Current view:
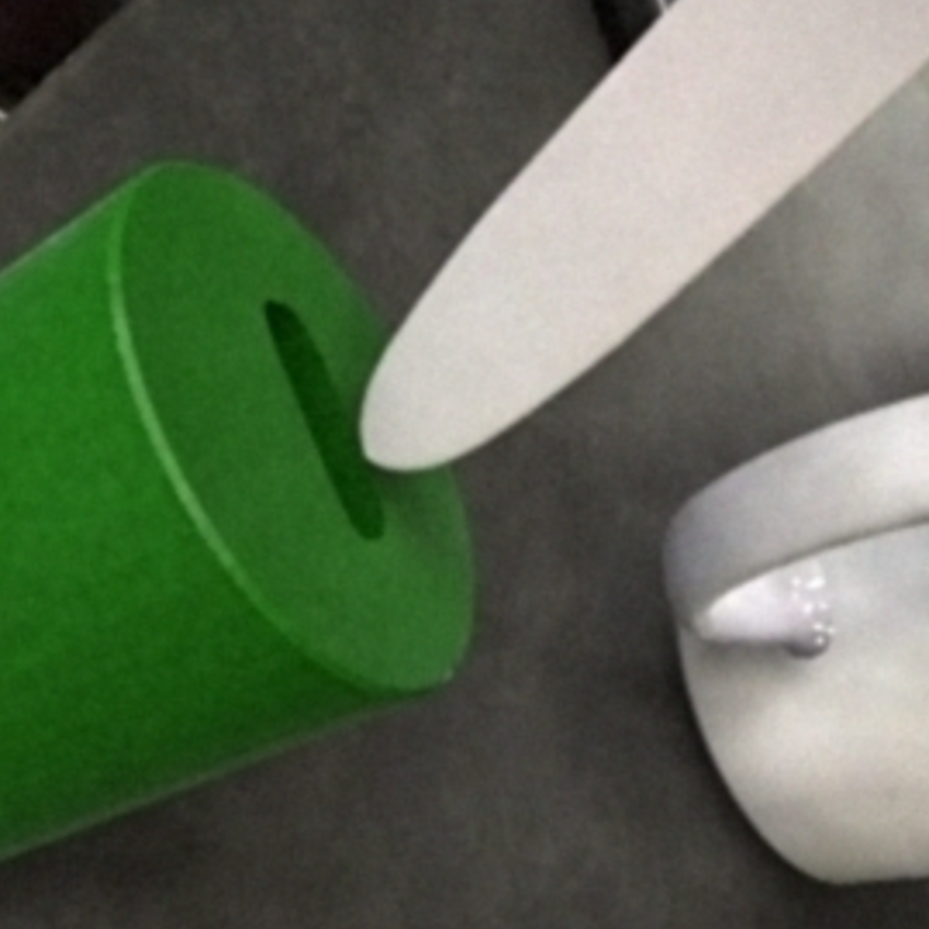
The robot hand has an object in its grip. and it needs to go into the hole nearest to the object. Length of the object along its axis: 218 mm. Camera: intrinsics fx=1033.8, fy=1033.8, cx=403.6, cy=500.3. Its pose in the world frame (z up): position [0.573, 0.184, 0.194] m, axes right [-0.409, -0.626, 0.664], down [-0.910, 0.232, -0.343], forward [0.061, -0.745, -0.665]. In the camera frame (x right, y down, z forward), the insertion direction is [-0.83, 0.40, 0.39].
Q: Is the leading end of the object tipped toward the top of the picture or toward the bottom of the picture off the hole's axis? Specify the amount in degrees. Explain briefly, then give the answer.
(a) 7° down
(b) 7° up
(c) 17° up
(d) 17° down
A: Leading end at [372, 456]
30 mm back along its center line: [659, 166]
If it were straight, that would be at [733, 273]
The difference has a component of 129.3 px toward the top of the picture
At about 14.77 px/mm, that's 129.3 / 14.77 = 8.8 mm
Its rear end leans asin(8.8 / 30) = 17° that way, so its leading end points toward the bottom of the picture
Final answer: d

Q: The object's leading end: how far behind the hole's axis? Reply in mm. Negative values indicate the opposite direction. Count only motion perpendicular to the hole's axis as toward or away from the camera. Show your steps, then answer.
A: Leading end at [372, 456], hole at [328, 419]
Gap along the axis ≈ 1.0 mm
Pushed straight in, it lands at [362, 461]
Its miss has a component of 10.0 px away from the viewer
Scale that way ≈ 5.21 px/mm
Offset = 10.0 / 5.21 = 1.9 mm
Final answer: 1.9

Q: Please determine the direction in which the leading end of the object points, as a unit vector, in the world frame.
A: [-0.29, 0.28, -0.92]

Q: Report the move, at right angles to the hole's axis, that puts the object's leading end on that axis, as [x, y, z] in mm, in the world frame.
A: [3.8, 2.4, 0.8]

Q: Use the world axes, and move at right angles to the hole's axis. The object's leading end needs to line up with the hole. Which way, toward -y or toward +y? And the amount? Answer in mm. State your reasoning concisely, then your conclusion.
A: Move toward the bottom of the picture ≈ -4.2 mm, along [-0.99, -0.14, -0.05]
Move away from the viewer ≈ -1.9 mm, along [0.15, -0.94, -0.32]
y: -4.2 × -0.14 + -1.9 × -0.94 = 2.4 mm
Final answer: +y, 2.4 mm

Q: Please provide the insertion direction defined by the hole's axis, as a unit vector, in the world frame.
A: [0.00, 0.32, -0.95]

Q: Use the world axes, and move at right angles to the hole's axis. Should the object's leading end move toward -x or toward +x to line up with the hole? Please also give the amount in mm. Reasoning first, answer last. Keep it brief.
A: Move toward the bottom of the picture ≈ -4.2 mm, along [-0.99, -0.14, -0.05]
Move away from the viewer ≈ -1.9 mm, along [0.15, -0.94, -0.32]
x: -4.2 × -0.99 + -1.9 × 0.15 = 3.9 mm
Final answer: +x, 3.9 mm

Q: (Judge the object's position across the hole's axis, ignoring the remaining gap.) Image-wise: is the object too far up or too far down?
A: Too far down

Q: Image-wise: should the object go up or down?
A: Up

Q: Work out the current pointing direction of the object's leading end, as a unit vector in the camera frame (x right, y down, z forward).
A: [-0.66, 0.64, 0.39]

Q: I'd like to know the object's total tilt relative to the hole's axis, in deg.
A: 17°
